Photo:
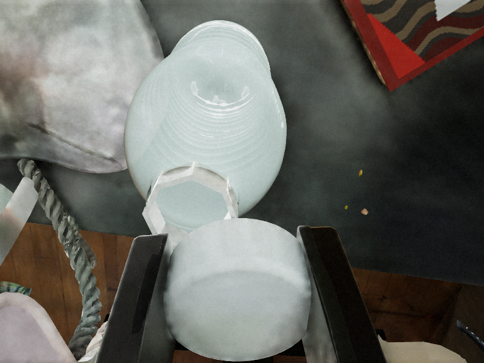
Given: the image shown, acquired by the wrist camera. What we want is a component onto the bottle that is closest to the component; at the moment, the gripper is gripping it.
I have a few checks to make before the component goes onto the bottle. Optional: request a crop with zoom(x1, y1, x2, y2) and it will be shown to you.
zoom(70, 20, 370, 320)
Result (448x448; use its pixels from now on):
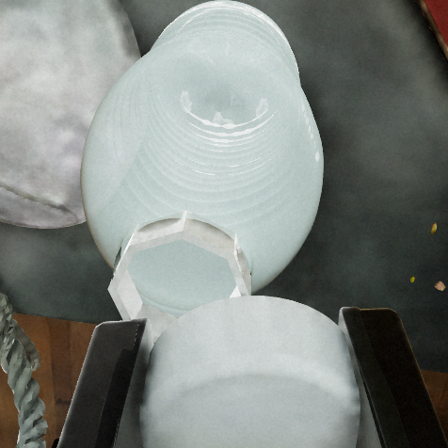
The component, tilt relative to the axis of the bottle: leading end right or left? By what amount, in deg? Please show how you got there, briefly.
Leading end at x=252, y=375
10 mm back along its center line: x=254, y=434
If it were straight, that would be at x=252, y=428
The difference has a component of 2.3 px right
At about 7.87 px/mm, that's 2.3 / 7.87 = 0.3 mm
Its back end leans asin(0.3 / 10) = 2° that way, so its leading end points left
So: 2° left
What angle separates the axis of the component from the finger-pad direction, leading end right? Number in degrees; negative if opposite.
0
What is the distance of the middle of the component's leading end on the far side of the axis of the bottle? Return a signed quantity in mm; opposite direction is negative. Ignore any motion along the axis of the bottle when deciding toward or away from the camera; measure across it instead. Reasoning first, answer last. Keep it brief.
Leading end at x=252, y=375, bottle at x=180, y=294
Gap along the axis ≈ 21.6 mm
Pushed straight on, it lands at x=251, y=293
Its miss has a component of 7.3 px closer to the camera
Scale that way ≈ 4.87 px/mm
Offset = 7.3 / 4.87 = 1.5 mm
So: -1.5
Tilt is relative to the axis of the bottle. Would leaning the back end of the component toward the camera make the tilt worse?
No
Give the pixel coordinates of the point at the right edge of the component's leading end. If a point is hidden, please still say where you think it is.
x=354, y=380
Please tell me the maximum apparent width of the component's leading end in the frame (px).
210
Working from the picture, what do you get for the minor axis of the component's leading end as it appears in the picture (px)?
148
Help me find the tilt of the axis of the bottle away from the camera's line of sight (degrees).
33
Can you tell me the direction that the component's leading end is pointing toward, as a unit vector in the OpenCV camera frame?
[-0.03, -0.56, 0.83]
